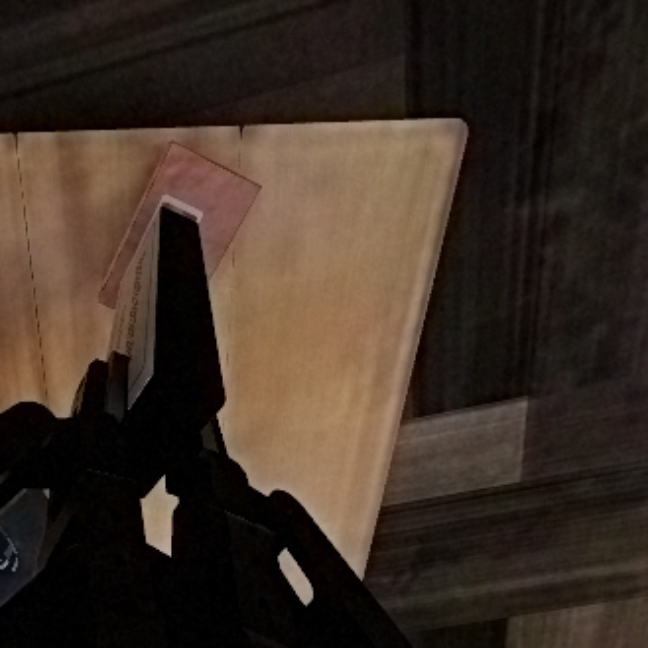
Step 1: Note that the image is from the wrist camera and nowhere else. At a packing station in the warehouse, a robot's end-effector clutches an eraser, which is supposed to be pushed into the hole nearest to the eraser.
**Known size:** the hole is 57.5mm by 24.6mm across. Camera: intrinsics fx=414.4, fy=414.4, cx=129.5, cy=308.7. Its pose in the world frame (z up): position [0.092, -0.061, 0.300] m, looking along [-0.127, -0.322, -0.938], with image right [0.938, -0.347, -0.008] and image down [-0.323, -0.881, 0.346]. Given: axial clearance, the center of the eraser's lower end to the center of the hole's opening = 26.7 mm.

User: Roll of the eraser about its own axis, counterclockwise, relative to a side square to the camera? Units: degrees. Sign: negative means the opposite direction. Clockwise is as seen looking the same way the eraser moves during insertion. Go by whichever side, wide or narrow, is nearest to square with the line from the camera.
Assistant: -24
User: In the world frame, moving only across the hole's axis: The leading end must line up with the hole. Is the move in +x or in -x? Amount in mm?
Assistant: +x, 2 mm
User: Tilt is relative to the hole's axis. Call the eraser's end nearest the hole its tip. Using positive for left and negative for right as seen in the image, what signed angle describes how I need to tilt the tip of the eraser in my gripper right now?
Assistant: 4°
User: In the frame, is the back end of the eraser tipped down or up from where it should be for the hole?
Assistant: down
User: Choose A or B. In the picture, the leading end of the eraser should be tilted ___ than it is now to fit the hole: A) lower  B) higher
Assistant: A
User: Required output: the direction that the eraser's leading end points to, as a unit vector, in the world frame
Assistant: [0.14, 0.19, -0.97]
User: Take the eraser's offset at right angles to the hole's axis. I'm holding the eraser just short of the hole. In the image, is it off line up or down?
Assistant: up
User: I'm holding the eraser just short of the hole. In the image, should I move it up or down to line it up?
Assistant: down
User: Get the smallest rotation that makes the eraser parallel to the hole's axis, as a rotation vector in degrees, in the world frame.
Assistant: [-11, 8, 0]
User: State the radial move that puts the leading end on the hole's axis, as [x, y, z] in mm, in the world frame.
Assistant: [2.4, -4.0, 0.0]
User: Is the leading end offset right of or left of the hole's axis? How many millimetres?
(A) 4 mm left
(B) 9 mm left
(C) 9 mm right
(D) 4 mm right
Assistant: A
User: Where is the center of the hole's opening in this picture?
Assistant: (160, 250)
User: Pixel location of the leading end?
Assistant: (157, 255)
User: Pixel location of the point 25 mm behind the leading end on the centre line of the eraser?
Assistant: (156, 276)
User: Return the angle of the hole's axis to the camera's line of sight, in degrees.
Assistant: 13°
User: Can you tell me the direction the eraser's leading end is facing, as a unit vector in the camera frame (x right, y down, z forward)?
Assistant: [0.08, -0.55, 0.83]
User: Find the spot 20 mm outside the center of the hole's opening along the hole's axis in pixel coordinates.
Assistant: (162, 257)
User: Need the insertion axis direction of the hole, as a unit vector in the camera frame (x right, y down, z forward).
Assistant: [0.01, -0.35, 0.94]
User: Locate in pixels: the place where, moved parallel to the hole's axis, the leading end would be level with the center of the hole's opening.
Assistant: (155, 246)
